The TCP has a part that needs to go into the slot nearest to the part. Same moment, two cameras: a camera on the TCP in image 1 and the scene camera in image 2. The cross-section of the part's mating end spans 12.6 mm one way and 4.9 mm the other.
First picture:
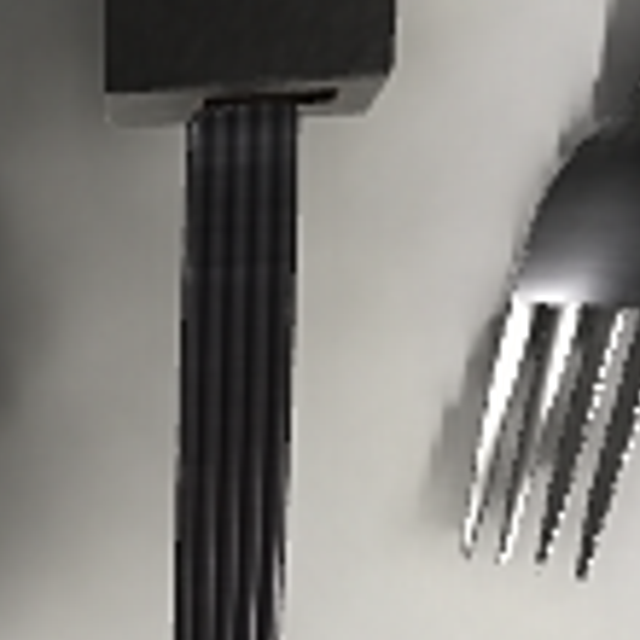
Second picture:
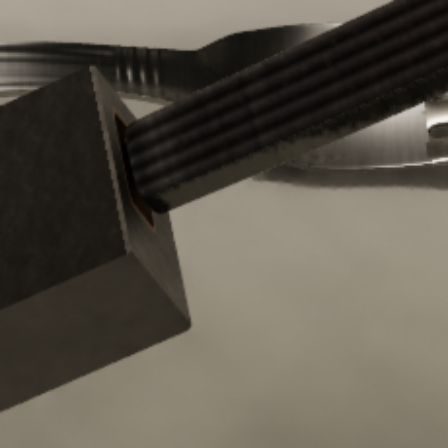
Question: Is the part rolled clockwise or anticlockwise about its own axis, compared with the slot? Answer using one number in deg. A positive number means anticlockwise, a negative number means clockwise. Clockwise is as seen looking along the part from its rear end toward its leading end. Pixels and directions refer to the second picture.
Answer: 2.8

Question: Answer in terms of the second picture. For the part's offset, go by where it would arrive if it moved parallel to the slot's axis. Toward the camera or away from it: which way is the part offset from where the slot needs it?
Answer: Toward

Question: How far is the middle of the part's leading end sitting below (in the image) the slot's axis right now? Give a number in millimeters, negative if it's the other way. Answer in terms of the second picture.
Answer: 0.4

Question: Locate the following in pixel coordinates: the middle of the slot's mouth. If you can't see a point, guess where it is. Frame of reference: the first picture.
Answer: (269, 100)

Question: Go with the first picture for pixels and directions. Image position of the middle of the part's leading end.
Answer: (243, 109)

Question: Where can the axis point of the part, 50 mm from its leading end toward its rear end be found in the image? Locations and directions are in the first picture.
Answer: (227, 579)

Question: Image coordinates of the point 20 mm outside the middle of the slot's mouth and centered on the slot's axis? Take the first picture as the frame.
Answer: (262, 297)

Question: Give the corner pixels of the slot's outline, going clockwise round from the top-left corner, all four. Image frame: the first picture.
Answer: (204, 96), (341, 87), (333, 103), (201, 111)

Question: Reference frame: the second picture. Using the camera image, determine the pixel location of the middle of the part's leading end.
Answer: (138, 172)

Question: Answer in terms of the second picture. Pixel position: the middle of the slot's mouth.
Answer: (134, 170)

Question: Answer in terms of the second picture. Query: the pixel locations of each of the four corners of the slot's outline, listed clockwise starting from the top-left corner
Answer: (112, 109), (137, 140), (156, 231), (131, 200)

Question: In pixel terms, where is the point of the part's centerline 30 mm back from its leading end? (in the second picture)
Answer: (368, 69)

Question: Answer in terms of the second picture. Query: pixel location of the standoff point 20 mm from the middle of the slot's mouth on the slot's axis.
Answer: (287, 102)

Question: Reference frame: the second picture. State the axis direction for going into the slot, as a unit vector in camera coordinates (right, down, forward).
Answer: [-0.88, 0.40, 0.25]

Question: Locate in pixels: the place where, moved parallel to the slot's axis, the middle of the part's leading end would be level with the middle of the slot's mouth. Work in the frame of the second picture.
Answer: (128, 176)

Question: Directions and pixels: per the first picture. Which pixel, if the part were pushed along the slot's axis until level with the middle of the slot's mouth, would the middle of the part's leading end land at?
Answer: (243, 95)

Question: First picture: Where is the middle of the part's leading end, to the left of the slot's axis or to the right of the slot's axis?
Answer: left

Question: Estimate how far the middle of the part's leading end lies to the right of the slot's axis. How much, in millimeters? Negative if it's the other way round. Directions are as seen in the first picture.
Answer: -2.8
